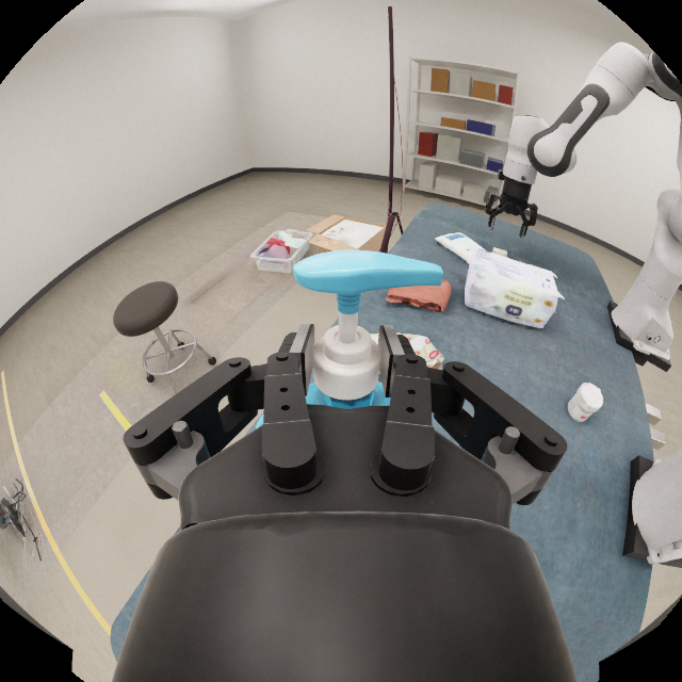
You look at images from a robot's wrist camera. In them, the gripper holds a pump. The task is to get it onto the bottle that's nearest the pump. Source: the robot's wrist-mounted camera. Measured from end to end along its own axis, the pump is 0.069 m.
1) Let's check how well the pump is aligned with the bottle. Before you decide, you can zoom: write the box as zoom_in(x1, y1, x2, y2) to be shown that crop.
zoom_in(250, 220, 460, 430)
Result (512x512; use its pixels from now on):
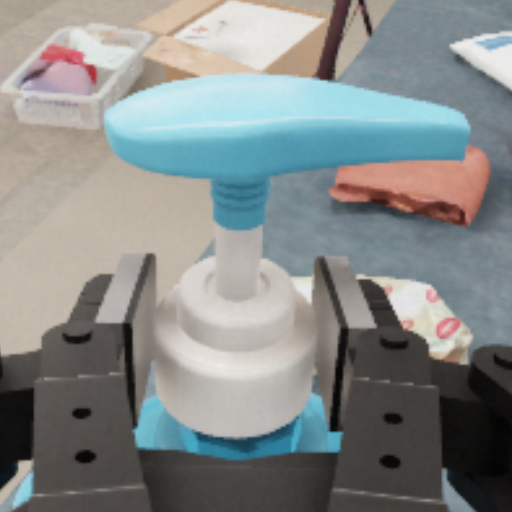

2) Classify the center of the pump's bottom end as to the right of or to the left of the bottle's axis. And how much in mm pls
left, 1.8 mm

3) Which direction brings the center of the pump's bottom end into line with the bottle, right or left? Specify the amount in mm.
right, 1.8 mm

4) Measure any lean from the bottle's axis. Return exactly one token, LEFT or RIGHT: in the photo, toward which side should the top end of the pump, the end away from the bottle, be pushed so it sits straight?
LEFT

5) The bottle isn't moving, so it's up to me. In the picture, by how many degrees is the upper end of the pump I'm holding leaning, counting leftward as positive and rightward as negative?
-2°

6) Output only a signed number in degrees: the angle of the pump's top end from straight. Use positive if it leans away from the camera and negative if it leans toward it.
8
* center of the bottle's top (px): (241, 399)
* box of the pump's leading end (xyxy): [155, 328, 312, 438]
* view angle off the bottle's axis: 36°
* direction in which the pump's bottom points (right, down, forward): [-0.01, 0.79, 0.61]
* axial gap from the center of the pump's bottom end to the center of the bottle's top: 6.9 mm
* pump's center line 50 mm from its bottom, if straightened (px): (232, 206)
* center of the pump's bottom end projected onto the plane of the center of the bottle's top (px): (233, 397)
